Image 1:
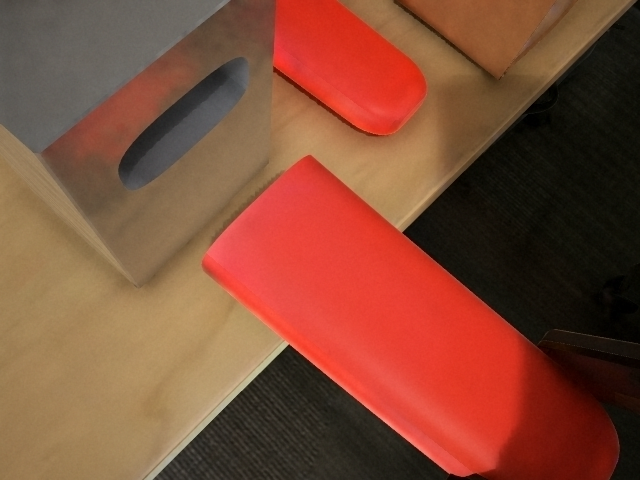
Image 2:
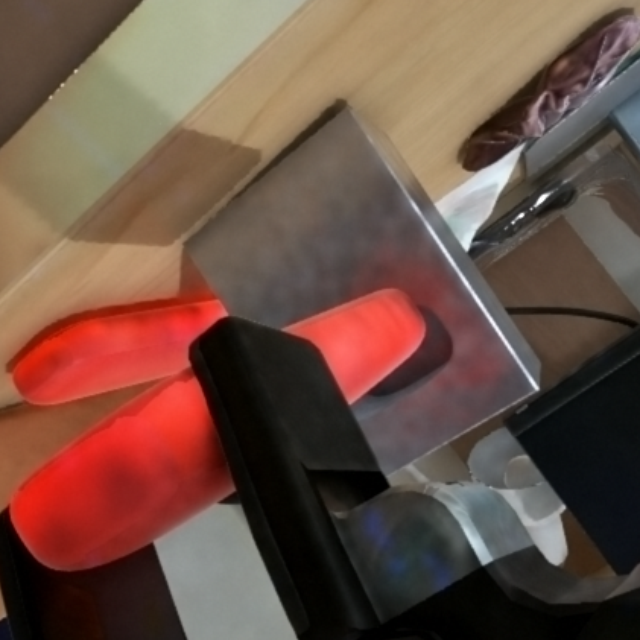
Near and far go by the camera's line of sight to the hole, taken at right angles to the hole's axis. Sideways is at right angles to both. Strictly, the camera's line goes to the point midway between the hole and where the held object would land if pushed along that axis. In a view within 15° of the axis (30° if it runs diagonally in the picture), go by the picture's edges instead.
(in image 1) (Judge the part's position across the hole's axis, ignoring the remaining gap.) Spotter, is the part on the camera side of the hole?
No
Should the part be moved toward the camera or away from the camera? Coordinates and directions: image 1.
toward the camera
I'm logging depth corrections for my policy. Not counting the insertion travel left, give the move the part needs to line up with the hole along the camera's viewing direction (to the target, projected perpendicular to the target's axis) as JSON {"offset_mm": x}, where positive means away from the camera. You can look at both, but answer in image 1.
{"offset_mm": -6.0}
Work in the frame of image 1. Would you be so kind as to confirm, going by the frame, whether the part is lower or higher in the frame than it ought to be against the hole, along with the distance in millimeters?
Lower, 6.2 mm
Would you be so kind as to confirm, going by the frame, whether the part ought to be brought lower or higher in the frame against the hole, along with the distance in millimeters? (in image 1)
Higher, 6.2 mm
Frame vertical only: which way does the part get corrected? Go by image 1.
Toward the top
